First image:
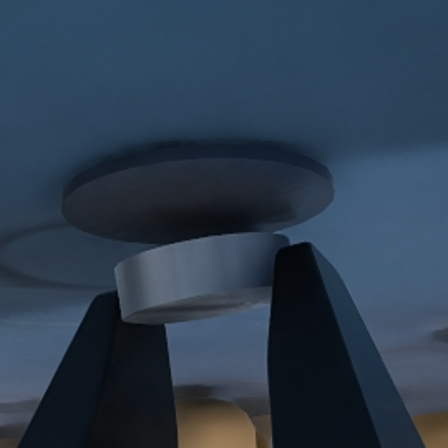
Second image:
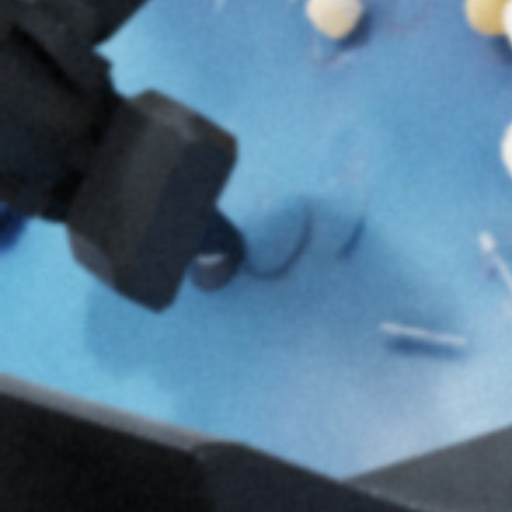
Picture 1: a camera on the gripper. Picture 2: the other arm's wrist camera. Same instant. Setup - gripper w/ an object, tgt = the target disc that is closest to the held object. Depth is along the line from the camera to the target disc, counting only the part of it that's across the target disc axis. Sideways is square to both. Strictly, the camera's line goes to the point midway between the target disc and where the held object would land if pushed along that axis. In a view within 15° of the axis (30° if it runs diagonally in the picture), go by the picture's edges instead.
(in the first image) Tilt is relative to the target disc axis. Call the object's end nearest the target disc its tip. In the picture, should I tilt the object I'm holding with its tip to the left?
No

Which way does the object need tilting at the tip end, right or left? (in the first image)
Right

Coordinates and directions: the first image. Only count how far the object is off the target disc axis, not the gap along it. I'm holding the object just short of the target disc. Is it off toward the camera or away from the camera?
It's off away from the camera.

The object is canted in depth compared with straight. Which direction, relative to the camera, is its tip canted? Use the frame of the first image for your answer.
Toward the camera
